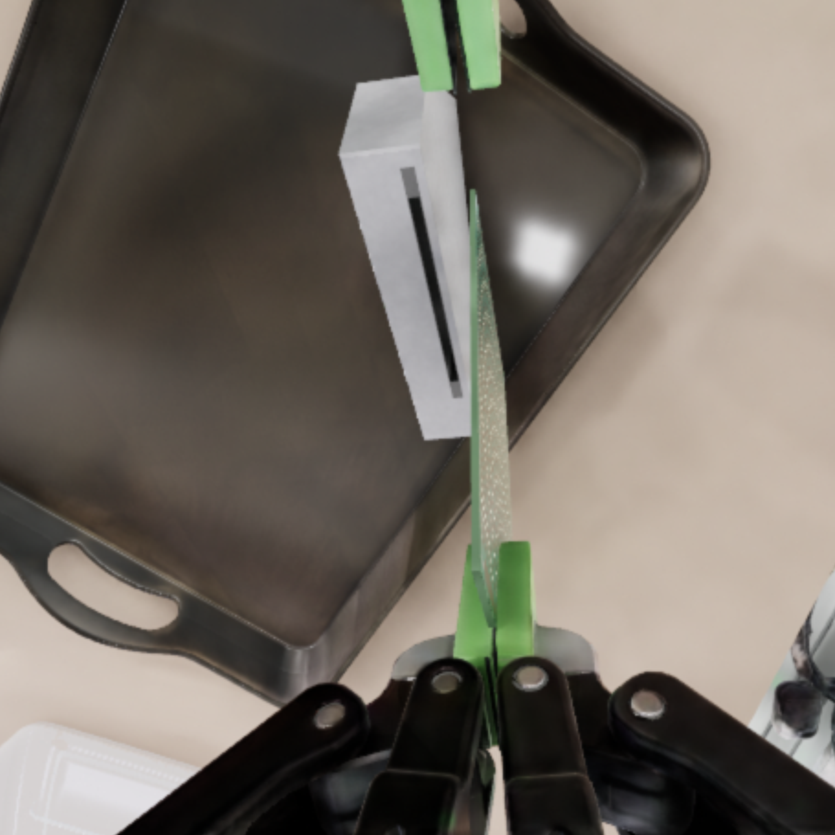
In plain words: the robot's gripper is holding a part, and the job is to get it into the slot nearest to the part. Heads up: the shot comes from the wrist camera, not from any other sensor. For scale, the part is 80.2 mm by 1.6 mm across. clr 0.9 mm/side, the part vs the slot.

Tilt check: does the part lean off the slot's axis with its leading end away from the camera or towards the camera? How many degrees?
Away, 1 degree

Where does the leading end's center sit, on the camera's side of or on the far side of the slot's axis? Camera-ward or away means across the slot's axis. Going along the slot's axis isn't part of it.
Camera's side

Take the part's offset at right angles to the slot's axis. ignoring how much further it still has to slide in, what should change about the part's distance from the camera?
make it farther

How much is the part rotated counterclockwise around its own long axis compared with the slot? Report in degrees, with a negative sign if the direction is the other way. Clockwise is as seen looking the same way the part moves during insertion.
1

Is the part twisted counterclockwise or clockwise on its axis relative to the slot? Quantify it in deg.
Counterclockwise, 1 degree
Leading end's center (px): [489, 296]
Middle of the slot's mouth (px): [436, 301]
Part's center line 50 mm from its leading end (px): [493, 409]
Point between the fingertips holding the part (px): [500, 580]
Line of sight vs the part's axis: 39 degrees
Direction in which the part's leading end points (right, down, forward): [0.00, -0.73, 0.68]
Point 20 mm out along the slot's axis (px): [434, 341]
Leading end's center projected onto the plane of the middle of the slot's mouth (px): [488, 286]
